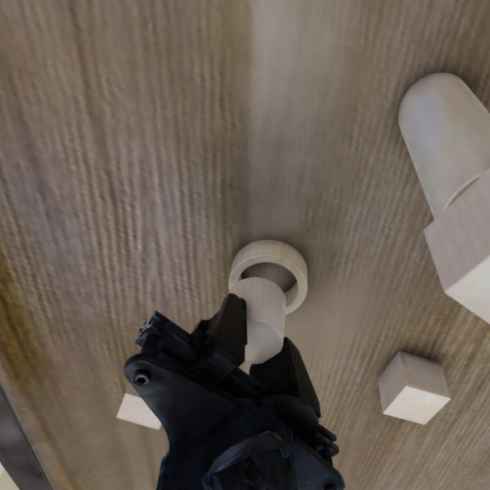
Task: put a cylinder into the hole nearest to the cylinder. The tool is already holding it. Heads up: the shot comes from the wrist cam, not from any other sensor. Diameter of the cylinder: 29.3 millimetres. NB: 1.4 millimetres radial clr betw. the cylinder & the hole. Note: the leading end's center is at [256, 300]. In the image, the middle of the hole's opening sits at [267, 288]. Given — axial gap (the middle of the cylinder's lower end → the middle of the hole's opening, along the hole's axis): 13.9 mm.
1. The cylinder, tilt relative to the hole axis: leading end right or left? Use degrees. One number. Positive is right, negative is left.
0

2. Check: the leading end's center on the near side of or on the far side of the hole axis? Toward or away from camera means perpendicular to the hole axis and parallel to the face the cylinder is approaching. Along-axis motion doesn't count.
near side

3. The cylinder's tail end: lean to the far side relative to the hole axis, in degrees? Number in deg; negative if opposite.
-1
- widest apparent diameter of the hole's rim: 62 px
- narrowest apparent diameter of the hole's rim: 49 px
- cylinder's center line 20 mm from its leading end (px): [253, 327]
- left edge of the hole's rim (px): [236, 284]
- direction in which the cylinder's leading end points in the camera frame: [0.05, -0.68, 0.73]
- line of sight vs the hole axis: 38°
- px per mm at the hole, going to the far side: 1.5
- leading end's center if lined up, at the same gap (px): [265, 305]
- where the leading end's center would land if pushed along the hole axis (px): [259, 284]
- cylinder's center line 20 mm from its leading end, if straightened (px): [253, 327]
